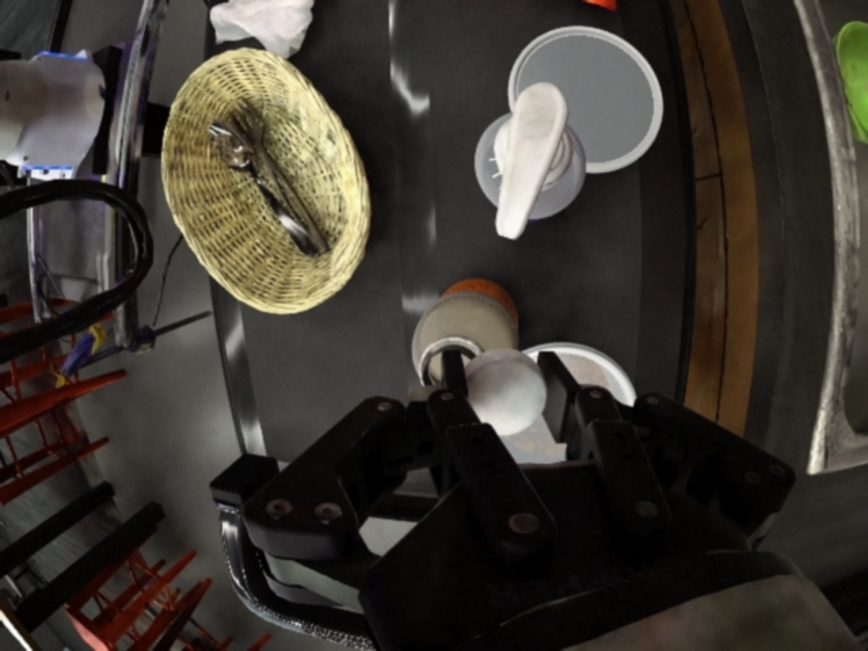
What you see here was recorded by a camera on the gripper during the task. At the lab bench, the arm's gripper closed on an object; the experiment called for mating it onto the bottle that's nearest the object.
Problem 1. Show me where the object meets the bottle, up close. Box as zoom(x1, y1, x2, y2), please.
zoom(390, 270, 660, 540)
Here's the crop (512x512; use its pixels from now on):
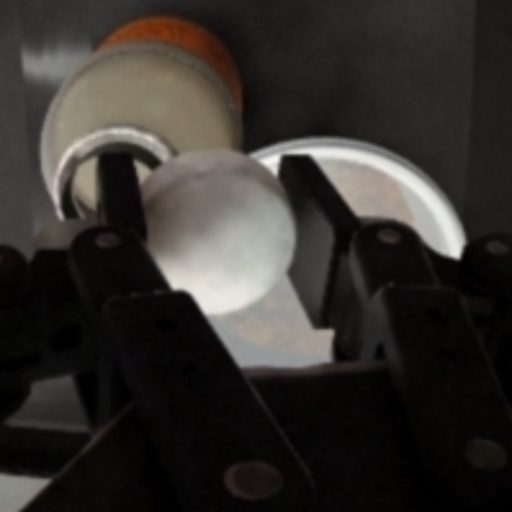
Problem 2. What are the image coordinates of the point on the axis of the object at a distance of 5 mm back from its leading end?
[211, 237]
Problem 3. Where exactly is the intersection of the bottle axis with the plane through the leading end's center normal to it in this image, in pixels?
[101, 244]
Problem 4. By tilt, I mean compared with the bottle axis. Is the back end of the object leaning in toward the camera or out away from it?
away
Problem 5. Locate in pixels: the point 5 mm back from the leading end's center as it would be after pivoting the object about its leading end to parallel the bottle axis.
[207, 233]
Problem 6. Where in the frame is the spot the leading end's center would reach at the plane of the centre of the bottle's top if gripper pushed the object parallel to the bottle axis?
[213, 178]
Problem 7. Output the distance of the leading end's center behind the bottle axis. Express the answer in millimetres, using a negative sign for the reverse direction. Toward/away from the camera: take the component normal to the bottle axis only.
-11.1
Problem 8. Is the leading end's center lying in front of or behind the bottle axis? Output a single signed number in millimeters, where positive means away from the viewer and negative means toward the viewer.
-11.1
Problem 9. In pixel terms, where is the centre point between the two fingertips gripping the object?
[202, 191]
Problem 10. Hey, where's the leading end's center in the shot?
[208, 224]
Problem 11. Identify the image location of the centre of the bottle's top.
[121, 196]
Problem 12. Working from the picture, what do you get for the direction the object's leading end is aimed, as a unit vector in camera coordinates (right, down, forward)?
[0.02, -0.40, 0.92]
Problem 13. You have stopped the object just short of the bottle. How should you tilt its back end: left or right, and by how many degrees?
Left, 11.6°
